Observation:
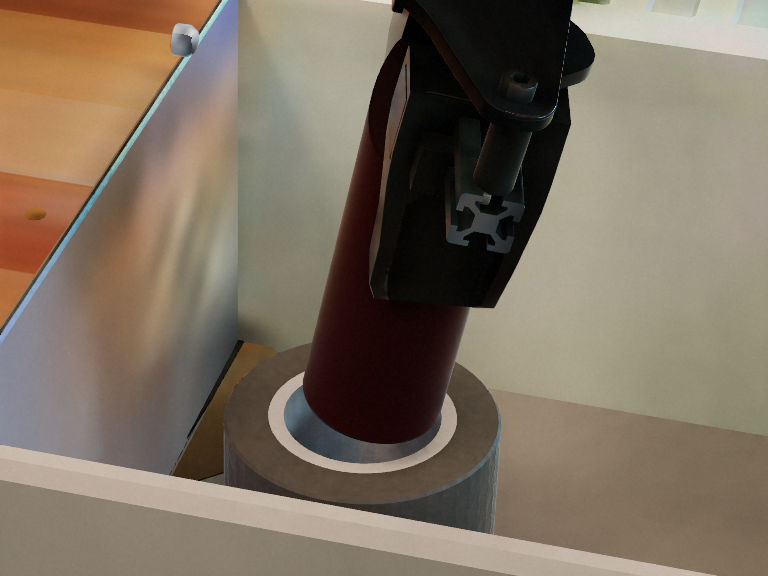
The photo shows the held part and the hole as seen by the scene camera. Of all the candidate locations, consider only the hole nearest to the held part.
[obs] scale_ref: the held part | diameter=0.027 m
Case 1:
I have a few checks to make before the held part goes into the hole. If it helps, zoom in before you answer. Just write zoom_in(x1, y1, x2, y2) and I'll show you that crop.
zoom_in(180, 180, 530, 530)
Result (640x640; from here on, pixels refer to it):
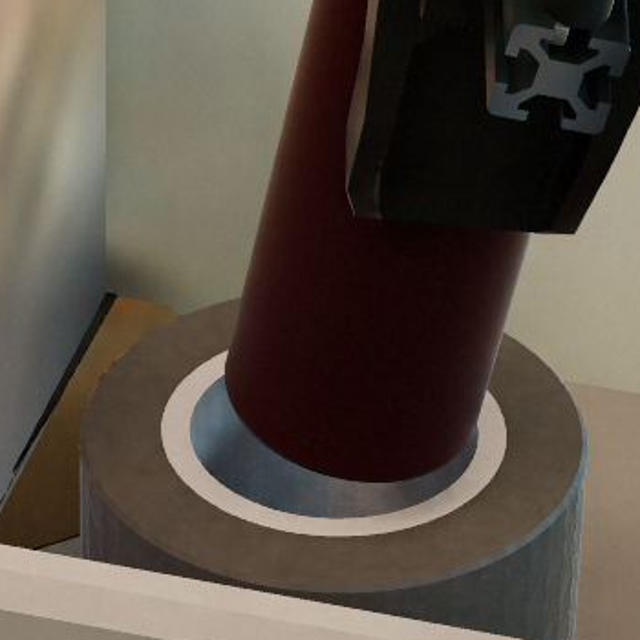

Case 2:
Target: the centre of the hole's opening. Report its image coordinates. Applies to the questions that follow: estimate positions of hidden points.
(334, 430)

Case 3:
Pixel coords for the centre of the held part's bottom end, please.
(349, 397)

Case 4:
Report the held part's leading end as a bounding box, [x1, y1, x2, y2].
[223, 312, 476, 486]

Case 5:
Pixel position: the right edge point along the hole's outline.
(478, 435)

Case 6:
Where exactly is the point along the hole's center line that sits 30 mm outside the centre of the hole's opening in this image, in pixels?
(341, 194)

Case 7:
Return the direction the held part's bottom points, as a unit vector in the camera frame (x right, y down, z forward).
[-0.20, 0.76, 0.61]

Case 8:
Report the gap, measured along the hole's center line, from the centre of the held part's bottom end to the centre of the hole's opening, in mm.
7 mm

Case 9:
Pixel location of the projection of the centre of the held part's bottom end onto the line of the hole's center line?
(335, 377)

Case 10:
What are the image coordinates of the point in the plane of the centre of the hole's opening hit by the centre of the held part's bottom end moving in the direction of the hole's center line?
(348, 450)

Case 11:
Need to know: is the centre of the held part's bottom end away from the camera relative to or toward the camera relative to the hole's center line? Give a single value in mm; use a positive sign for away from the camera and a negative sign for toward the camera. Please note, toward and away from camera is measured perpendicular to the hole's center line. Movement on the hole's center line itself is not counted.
-4

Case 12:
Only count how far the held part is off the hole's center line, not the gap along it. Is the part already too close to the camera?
Yes

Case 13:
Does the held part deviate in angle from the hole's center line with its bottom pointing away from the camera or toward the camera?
Away

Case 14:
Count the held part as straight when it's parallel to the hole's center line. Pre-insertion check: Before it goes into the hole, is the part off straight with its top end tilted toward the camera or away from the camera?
Its top end is tilted 5° toward the camera.

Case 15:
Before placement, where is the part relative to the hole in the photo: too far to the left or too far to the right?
It's too far to the right.

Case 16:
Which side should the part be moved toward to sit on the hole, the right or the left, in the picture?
left

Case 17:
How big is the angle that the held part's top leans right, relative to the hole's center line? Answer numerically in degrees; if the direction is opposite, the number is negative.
10
